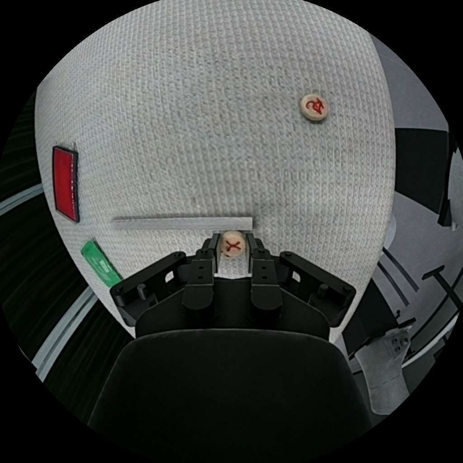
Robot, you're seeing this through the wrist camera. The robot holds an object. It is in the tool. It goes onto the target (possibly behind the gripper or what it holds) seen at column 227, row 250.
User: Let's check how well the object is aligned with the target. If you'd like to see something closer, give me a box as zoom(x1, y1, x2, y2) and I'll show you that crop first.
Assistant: zoom(180, 180, 280, 280)
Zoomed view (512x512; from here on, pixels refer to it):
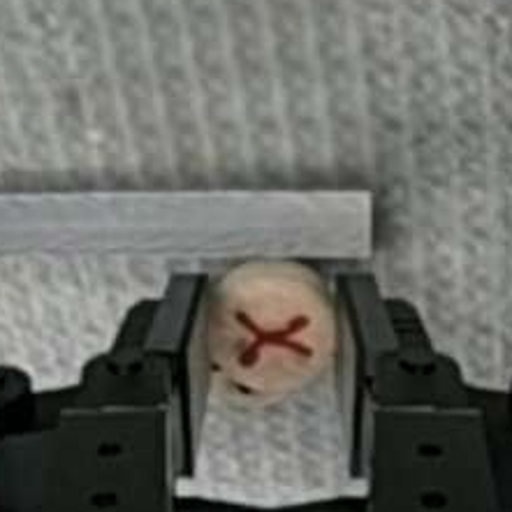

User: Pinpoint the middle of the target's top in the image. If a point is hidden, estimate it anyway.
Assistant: [245, 363]

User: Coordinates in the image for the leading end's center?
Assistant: [272, 311]

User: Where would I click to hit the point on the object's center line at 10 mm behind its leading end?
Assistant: [272, 335]

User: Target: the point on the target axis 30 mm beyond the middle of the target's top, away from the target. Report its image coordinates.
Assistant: [222, 457]

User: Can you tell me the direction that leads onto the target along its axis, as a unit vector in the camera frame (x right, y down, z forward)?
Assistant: [0.12, -0.46, 0.88]

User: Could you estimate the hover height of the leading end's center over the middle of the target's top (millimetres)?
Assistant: 4.7

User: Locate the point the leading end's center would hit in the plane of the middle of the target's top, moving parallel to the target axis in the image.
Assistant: [275, 299]

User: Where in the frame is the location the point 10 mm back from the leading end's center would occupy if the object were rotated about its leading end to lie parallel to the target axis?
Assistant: [266, 339]

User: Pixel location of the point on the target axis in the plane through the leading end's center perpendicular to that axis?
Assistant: [242, 376]

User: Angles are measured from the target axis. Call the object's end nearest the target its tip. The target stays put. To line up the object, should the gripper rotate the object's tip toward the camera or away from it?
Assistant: Rotate the tip 6° toward the camera.

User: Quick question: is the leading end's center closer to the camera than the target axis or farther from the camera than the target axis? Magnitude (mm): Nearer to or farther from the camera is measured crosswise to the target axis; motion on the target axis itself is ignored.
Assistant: 16.8 mm closer

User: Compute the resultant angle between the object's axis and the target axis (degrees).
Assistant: 8
